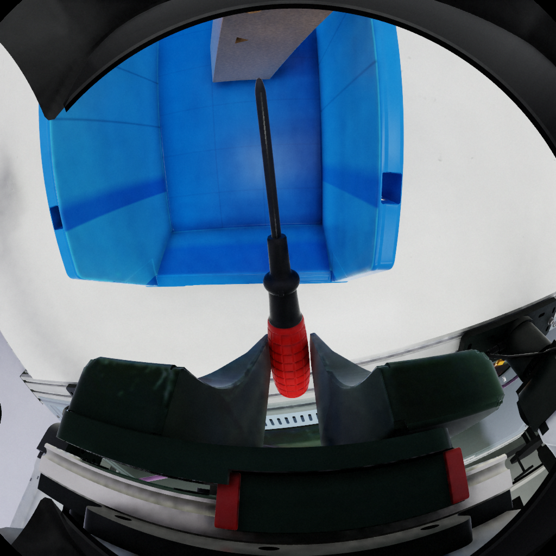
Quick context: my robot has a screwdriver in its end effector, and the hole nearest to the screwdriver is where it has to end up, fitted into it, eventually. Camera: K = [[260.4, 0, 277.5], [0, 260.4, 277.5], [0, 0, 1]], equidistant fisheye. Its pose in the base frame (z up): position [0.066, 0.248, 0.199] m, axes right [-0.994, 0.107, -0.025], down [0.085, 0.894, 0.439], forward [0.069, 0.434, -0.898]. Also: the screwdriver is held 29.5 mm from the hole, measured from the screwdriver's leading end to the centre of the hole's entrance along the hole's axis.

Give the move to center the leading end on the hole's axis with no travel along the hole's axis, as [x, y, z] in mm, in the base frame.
[-0.4, 0.0, 6.5]

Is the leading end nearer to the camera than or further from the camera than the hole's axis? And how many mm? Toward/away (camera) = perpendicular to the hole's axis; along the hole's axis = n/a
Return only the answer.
further, 7 mm

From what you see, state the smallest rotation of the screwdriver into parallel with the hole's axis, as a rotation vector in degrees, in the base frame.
[3, 0, -1]

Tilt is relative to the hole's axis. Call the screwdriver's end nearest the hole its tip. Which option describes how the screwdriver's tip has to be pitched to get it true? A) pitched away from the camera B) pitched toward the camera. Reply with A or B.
A

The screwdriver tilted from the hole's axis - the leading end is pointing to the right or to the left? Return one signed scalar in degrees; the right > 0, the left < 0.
-1

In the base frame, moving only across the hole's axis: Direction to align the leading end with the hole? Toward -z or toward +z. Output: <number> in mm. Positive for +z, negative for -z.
7

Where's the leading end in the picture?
x=258, y=78

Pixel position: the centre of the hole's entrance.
x=252, y=8

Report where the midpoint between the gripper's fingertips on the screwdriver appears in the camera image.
x=288, y=330

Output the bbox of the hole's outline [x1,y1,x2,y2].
[240, 2, 263, 13]

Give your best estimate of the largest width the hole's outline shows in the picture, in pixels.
23 px

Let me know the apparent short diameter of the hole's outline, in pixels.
11 px

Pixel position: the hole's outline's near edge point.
x=251, y=2

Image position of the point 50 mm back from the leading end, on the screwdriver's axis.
x=272, y=202

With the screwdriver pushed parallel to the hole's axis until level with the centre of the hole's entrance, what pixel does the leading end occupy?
x=253, y=16

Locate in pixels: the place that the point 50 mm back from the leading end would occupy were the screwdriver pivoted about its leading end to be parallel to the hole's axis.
x=270, y=204
